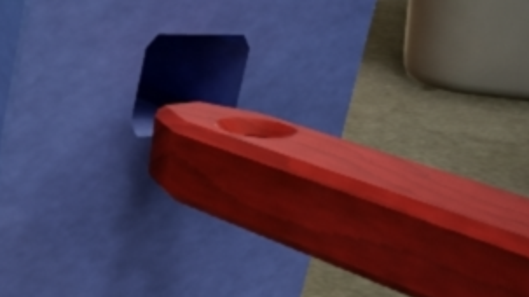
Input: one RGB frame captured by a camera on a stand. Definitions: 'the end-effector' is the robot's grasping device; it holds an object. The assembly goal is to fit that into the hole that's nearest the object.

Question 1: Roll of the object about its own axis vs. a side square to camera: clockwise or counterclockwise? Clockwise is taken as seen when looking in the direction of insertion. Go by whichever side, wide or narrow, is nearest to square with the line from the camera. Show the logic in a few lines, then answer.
Across its leading end, its midline runs from (166, 176) to (175, 101)
Square to the camera, that would run from (156, 175) to (184, 103)
So it's rolled about 19° counterclockwise
Answer: counterclockwise
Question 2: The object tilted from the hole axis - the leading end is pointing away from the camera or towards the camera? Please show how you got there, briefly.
If it were straight, the object would be seen about 47° from end-on
It's seen about 45° from end-on
Its back end leans 47 - 45 = 2° towards the camera, so its leading end points away from the camera
Answer: away
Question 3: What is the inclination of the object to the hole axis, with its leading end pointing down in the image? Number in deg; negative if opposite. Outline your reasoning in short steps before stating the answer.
Leading end at (170, 139)
50 mm back along its center line: (439, 236)
If it were straight, that would be at (437, 260)
The difference has a component of 23.2 px up in the image
At about 8.02 px/mm, that's 23.2 / 8.02 = 2.9 mm
Its back end leans asin(2.9 / 50) = 3° that way, so its leading end points down in the image
Answer: +3
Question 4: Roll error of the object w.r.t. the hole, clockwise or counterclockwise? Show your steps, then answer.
Across its leading end, its midline runs from (166, 176) to (175, 101)
Matched to the hole, that would run from (164, 176) to (176, 101)
So it's rolled about 3° counterclockwise
Answer: counterclockwise
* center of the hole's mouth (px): (191, 85)
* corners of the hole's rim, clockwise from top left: (148, 33), (252, 34), (230, 132), (127, 137)
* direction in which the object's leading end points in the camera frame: [-0.53, -0.30, 0.79]
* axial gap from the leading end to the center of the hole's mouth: 3.3 mm
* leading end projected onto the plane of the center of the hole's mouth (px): (156, 133)
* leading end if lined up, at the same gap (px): (205, 91)
